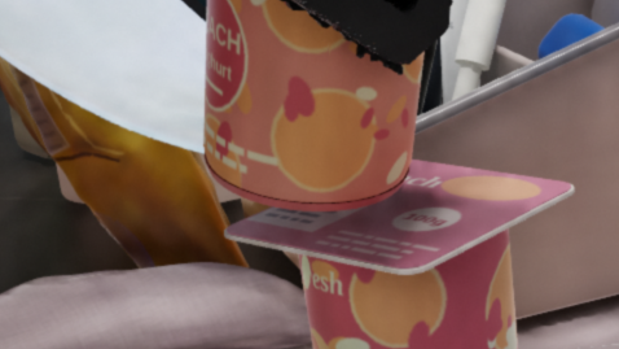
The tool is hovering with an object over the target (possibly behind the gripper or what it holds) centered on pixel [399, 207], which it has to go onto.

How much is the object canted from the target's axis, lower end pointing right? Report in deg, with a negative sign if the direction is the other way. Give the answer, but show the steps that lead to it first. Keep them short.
Lower end at (306, 167)
30 mm back along its center line: (315, 48)
If it were straight, that would be at (289, 44)
The difference has a component of 24.9 px right
At about 4.35 px/mm, that's 24.9 / 4.35 = 5.7 mm
Its top leans asin(5.7 / 30) = 11° that way, so its lower end points left
Final answer: -11

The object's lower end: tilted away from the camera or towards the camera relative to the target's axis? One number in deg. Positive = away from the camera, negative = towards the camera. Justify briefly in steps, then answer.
If it were straight, the object would be seen about 73° from end-on
It's seen about 65° from end-on
Its top leans 73 - 65 = 8° towards the camera, so its lower end points away from the camera
Final answer: 8

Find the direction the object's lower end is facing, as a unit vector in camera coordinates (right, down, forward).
[-0.09, 0.90, 0.43]

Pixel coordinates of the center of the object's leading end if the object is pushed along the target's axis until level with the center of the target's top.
(313, 216)

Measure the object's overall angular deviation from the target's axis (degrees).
14°
